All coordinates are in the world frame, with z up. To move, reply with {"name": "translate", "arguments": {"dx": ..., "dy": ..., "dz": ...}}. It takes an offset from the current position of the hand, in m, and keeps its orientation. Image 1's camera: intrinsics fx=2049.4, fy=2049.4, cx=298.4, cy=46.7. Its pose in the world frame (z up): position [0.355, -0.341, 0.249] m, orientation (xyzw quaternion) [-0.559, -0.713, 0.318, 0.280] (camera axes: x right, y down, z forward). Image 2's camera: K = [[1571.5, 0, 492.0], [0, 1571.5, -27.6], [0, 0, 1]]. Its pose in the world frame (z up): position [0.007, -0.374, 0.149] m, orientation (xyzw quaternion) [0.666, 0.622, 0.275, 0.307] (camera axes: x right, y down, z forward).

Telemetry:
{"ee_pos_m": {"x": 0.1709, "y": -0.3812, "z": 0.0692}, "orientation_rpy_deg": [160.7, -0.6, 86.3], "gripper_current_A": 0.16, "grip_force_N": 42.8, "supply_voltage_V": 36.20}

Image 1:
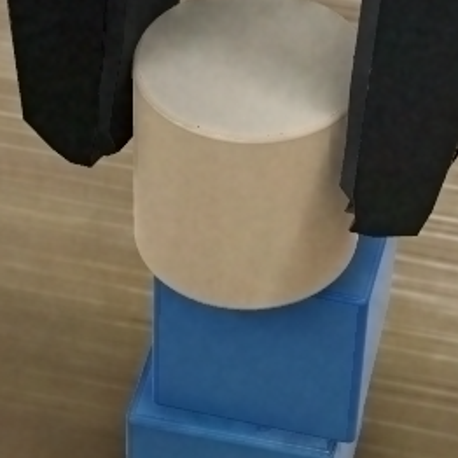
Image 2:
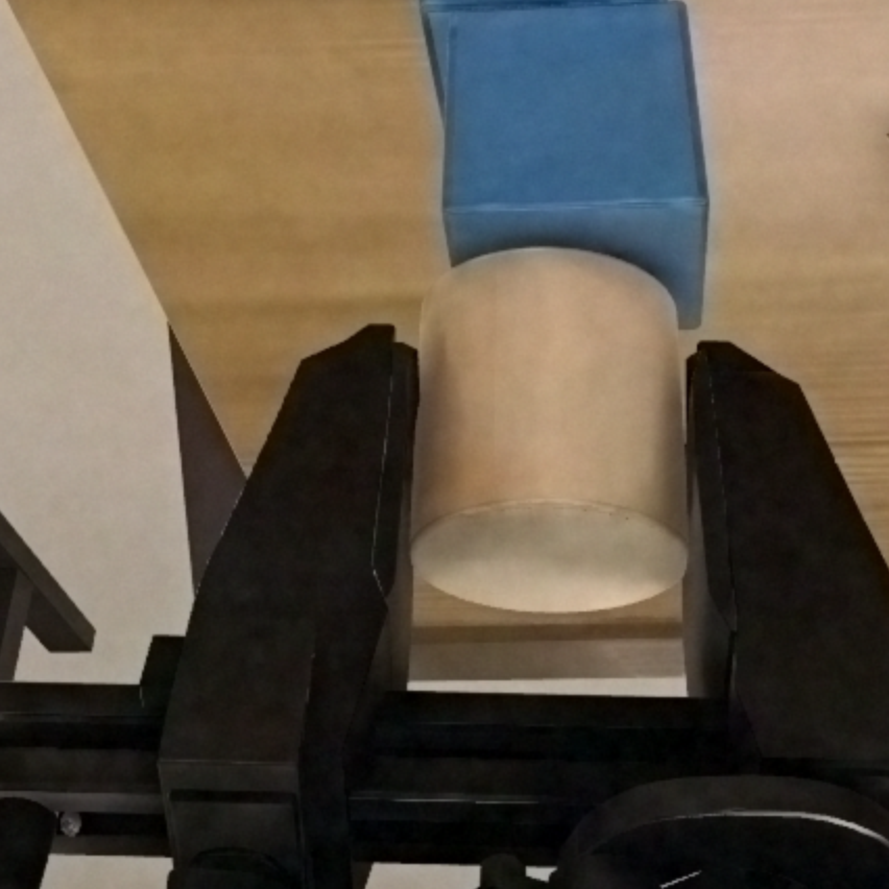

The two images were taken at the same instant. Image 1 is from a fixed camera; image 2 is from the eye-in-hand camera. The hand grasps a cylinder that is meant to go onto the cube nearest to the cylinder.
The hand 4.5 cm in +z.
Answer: {"name": "translate", "arguments": {"dx": 0.0000, "dy": 0.0000, "dz": 0.0450}}
